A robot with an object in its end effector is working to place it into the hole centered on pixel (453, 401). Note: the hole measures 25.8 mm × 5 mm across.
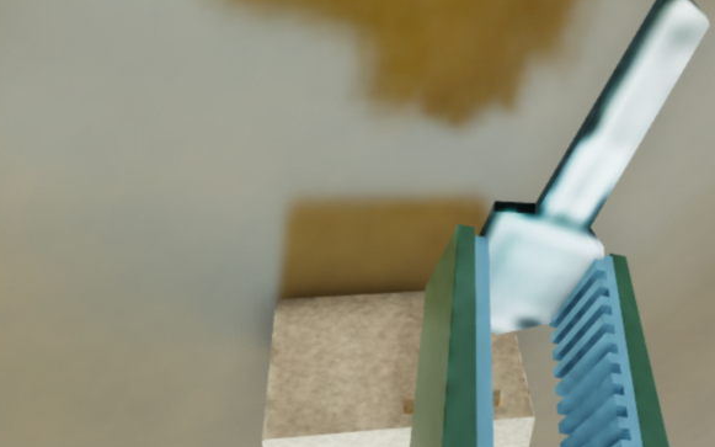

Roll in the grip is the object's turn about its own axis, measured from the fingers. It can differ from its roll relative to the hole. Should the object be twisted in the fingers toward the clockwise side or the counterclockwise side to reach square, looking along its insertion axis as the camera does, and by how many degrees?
the counterclockwise side, 7 degrees
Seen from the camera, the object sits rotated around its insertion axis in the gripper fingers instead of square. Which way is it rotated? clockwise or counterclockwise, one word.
clockwise
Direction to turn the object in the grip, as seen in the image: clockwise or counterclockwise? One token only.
counterclockwise
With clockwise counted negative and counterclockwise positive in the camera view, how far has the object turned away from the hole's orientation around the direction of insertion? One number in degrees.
-12°
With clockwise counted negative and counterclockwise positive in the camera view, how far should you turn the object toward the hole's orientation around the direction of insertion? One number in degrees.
+12°
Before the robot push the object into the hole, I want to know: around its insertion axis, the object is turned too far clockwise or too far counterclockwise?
Too far clockwise
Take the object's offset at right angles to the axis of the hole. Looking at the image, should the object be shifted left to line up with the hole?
Yes
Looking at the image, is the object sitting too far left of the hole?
No
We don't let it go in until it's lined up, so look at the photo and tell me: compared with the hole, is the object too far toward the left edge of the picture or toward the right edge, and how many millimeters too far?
Toward the right edge, 6.8 mm
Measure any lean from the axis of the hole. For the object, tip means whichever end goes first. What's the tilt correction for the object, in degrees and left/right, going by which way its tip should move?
14° right
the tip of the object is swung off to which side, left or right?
left
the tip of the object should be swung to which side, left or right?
right
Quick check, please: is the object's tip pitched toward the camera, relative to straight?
No
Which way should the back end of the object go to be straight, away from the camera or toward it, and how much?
Away from the camera, 4 degrees.
